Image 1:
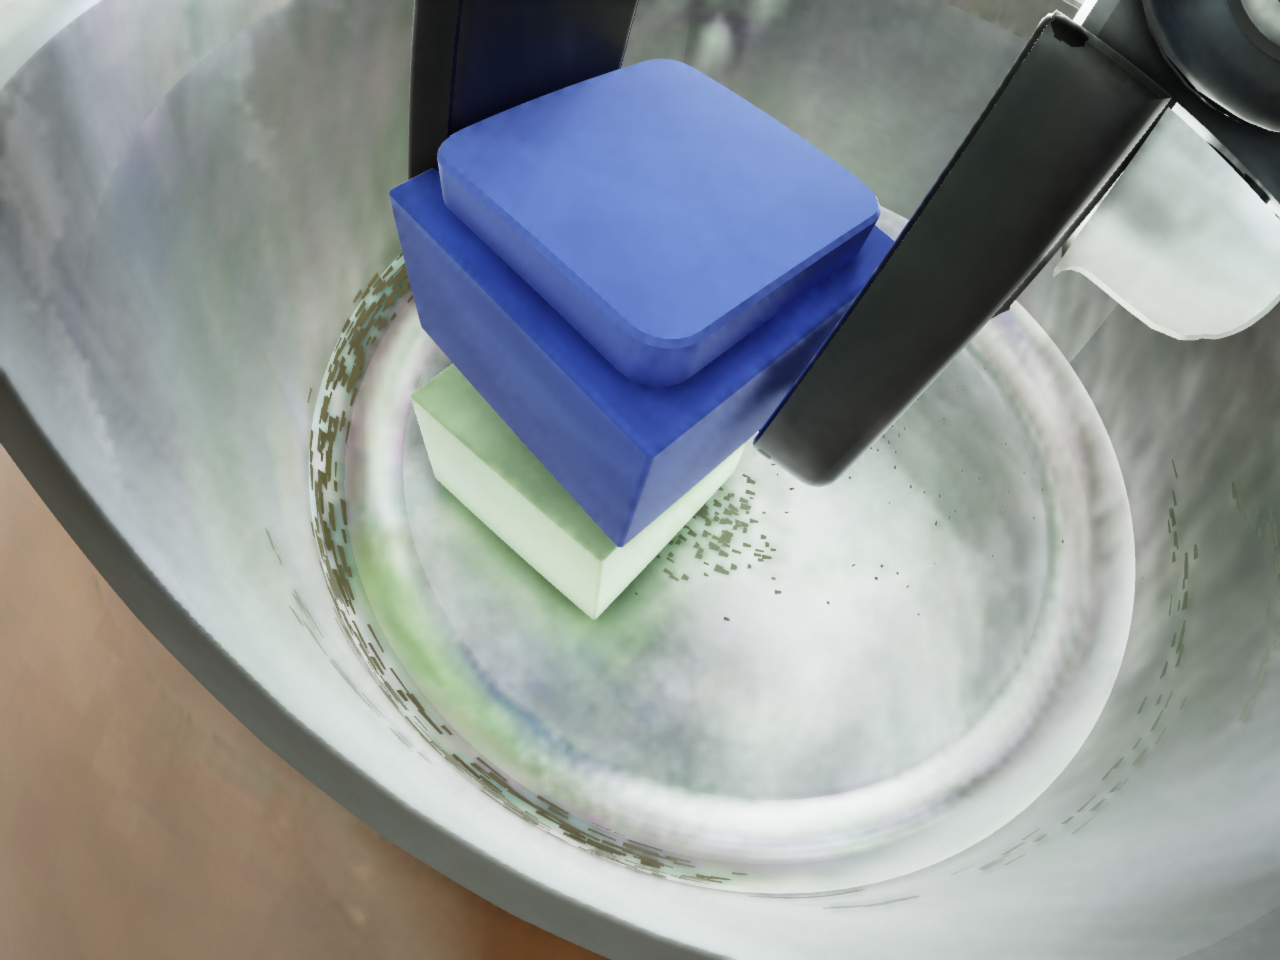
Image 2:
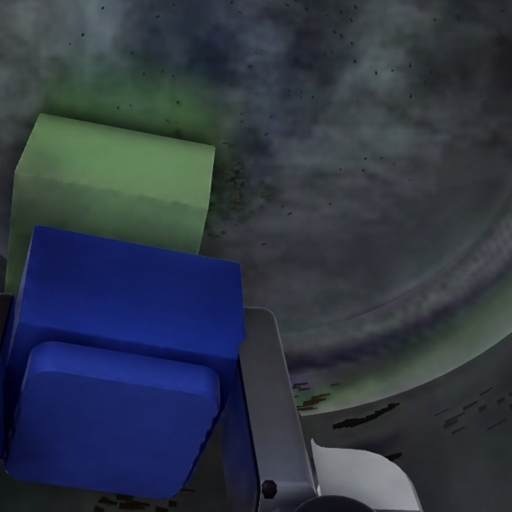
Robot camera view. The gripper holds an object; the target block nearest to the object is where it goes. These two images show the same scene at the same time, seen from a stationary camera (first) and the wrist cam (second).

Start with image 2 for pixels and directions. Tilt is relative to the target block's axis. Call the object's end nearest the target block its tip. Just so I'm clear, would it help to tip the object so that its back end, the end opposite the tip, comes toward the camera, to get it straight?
Yes
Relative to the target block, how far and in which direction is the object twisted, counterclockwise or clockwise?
It's twisted 6° clockwise.
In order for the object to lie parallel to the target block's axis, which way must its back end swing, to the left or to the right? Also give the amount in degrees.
Left, 6°
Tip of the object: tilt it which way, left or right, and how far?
6° to the right
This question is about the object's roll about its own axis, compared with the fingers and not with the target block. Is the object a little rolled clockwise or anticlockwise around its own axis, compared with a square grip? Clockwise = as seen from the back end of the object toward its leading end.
Clockwise
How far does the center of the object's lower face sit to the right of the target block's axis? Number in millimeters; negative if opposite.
4
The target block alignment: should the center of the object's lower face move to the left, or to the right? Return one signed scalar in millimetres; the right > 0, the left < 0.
-4
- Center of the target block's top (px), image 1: (592, 389)
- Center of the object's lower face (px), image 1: (630, 342)
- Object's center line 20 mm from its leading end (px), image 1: (659, 197)
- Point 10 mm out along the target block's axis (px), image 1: (597, 329)
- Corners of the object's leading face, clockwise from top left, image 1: (419, 327), (639, 202), (832, 367), (619, 550)
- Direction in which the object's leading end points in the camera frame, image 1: [-0.12, 0.39, 0.91]
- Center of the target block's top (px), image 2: (100, 265)
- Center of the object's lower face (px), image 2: (116, 312)
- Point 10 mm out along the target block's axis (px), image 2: (90, 304)
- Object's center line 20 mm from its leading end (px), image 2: (109, 418)
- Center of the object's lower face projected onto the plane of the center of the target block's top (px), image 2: (126, 269)
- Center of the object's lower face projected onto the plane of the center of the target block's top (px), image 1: (620, 408)
